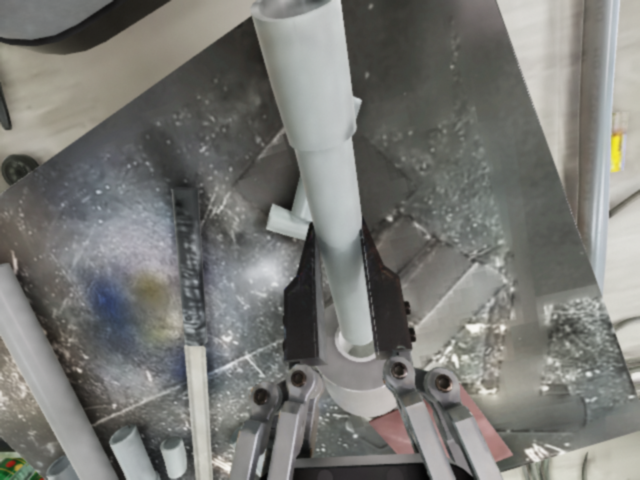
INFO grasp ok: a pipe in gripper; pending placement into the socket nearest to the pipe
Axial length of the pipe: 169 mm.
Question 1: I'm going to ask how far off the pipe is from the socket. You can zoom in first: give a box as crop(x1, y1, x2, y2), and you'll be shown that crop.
crop(300, 220, 480, 400)
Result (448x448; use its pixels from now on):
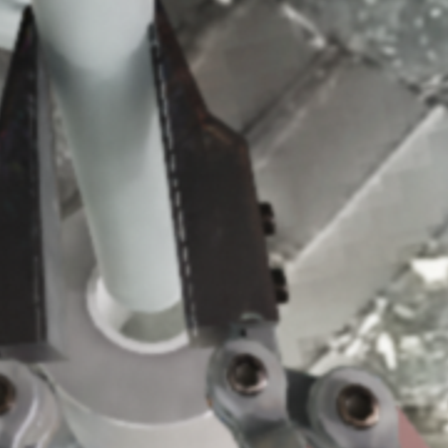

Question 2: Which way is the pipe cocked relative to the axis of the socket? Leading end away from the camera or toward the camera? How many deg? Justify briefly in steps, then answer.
If it were straight, the pipe would be seen about 27° from end-on
It's seen about 31° from end-on
Its back end leans 31 - 27 = 4° away from the camera, so its leading end points toward the camera
So: Toward, 4 degrees

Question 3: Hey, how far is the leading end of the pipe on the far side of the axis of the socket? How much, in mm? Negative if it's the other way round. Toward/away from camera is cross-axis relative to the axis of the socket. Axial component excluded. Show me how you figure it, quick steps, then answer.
Leading end at x=144, y=276, socket at x=148, y=294
Gap along the axis ≈ 11.7 mm
Pushed straight in, it lands at x=148, y=297
Its miss has a component of 3.1 px toward the camera
Scale that way ≈ 3.67 px/mm
Offset = 3.1 / 3.67 = 0.8 mm
So: -0.8

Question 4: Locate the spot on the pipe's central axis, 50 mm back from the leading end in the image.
x=118, y=146

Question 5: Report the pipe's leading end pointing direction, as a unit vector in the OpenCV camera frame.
[0.18, 0.72, 0.67]

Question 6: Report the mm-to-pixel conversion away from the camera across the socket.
3.7

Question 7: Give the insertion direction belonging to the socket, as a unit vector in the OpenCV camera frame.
[0.18, 0.66, 0.73]

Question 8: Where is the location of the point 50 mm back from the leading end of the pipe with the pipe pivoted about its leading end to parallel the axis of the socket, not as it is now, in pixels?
x=121, y=162
